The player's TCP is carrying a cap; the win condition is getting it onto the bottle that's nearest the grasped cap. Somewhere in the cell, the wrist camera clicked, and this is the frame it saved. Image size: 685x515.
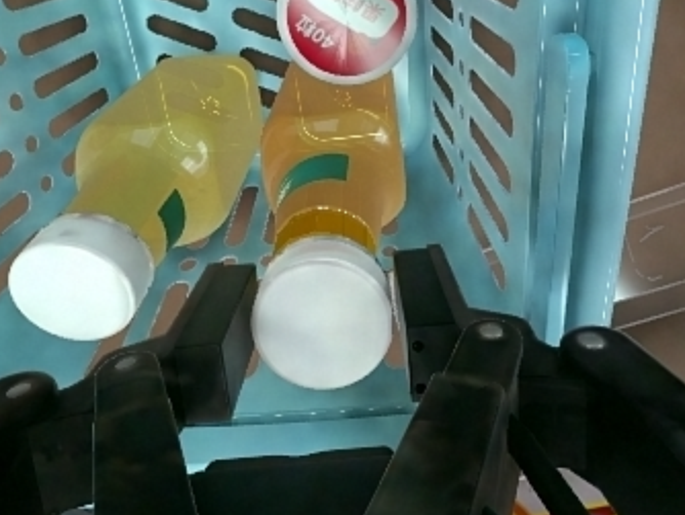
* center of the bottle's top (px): (322, 276)
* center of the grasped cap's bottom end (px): (325, 297)
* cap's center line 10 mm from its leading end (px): (323, 313)
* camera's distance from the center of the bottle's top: 17.2 cm
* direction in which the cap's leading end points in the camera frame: [-0.02, -0.17, 0.98]
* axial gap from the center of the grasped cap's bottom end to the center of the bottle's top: 7 mm
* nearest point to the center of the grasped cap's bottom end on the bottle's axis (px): (320, 292)
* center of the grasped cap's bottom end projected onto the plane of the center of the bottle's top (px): (327, 281)

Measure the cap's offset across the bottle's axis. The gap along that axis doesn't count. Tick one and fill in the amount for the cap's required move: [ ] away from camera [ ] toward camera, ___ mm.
Toward camera, 2 mm

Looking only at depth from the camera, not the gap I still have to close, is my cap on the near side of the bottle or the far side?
It's on the far side.

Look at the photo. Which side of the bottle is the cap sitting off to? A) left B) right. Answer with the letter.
B

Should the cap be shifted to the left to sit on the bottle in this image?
Yes

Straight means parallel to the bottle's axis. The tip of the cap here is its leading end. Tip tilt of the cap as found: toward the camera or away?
As found, the tip is tilted 15° away from the camera.
